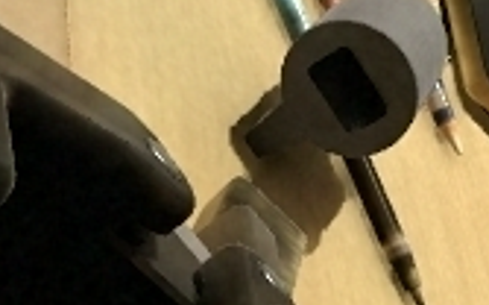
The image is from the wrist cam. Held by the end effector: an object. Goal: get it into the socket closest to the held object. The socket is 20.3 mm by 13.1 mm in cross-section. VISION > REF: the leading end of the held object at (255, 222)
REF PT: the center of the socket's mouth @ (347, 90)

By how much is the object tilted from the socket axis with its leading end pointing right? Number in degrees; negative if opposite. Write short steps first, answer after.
Leading end at (255, 222)
10 mm back along its center line: (248, 242)
If it were straight, that would be at (238, 245)
The difference has a component of 9.6 px right
At about 5.32 px/mm, that's 9.6 / 5.32 = 1.8 mm
Its back end leans asin(1.8 / 10) = 10° that way, so its leading end points left
Answer: -10
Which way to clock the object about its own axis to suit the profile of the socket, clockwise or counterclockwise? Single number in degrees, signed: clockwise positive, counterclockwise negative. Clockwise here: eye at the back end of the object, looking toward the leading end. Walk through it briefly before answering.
Across its leading end, its midline runs from (220, 189) to (290, 255)
Matched to the socket, that would run from (227, 183) to (283, 260)
So it's rolled about 11° counterclockwise
Answer: 11
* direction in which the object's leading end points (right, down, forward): [0.03, -0.39, 0.92]
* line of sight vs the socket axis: 23 degrees
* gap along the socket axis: 81.1 mm
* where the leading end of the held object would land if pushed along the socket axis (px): (358, 91)
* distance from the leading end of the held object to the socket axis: 2.7 mm
